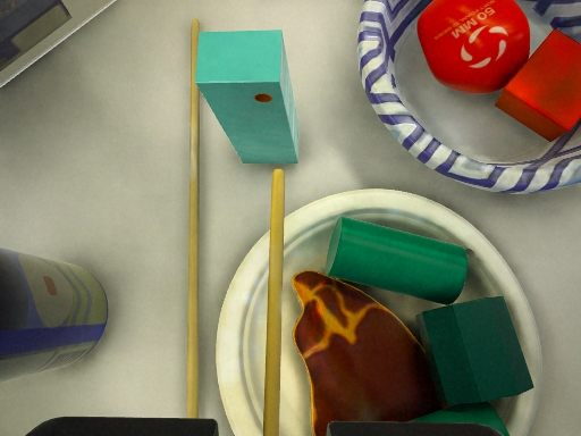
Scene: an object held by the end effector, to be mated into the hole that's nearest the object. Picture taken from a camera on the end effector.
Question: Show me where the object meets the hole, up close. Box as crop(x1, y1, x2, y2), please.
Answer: crop(190, 30, 370, 210)
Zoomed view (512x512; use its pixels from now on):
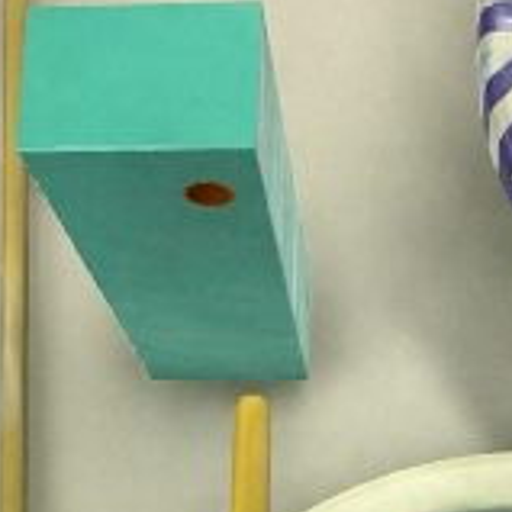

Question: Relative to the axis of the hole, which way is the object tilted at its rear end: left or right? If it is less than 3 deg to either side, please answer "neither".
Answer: neither

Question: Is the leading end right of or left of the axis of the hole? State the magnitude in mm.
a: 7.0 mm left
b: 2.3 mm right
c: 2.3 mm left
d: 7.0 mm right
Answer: d

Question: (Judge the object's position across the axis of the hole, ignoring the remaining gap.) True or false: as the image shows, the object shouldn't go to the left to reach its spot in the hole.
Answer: False
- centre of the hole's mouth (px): (208, 194)
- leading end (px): (253, 399)
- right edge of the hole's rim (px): (231, 195)
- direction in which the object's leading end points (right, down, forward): [0.02, -0.97, 0.23]
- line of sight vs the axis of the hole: 63 deg
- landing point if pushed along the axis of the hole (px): (262, 188)
